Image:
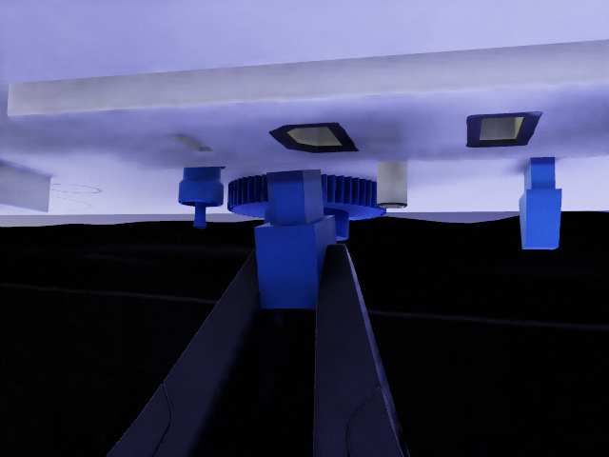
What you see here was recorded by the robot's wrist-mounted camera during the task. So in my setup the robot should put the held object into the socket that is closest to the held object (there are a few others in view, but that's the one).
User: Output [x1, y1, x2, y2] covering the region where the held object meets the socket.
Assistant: [140, 60, 380, 300]
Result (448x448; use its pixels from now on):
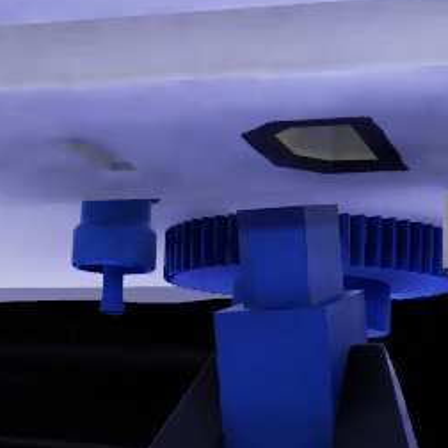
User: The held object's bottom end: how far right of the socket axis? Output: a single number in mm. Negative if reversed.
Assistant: -4.0
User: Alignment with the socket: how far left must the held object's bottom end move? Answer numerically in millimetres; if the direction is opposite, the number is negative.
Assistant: -4.0
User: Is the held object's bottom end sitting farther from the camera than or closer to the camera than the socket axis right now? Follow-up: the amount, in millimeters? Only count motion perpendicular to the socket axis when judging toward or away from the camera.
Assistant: 0.0 mm
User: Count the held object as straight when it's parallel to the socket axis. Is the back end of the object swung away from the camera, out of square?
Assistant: Yes
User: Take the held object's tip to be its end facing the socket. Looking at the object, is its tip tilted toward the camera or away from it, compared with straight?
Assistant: toward
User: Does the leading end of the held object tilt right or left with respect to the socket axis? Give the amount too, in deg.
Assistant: 6 degrees left
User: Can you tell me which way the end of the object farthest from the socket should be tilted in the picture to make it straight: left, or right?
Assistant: Left
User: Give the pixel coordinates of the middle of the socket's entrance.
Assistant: (324, 148)
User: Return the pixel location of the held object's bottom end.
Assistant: (287, 207)
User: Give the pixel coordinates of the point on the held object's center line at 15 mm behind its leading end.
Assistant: (296, 341)
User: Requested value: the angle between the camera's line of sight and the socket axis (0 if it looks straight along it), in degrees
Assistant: 76
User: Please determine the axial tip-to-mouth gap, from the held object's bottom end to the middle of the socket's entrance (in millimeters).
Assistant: 6.7
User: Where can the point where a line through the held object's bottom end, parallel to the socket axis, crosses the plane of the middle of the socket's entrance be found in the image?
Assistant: (288, 147)
